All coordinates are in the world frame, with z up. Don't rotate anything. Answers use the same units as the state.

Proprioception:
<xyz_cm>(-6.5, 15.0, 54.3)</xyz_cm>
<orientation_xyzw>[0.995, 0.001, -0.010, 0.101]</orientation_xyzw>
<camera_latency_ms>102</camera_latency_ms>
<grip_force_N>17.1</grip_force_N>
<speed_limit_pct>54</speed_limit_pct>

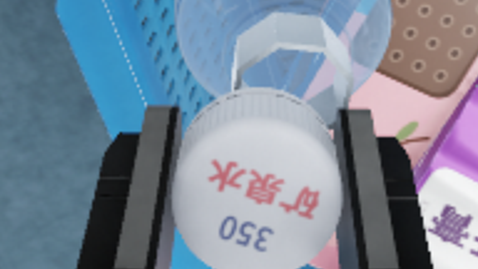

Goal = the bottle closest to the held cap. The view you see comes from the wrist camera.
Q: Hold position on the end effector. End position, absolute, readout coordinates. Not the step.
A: (-6.5, 15.0, 54.3)
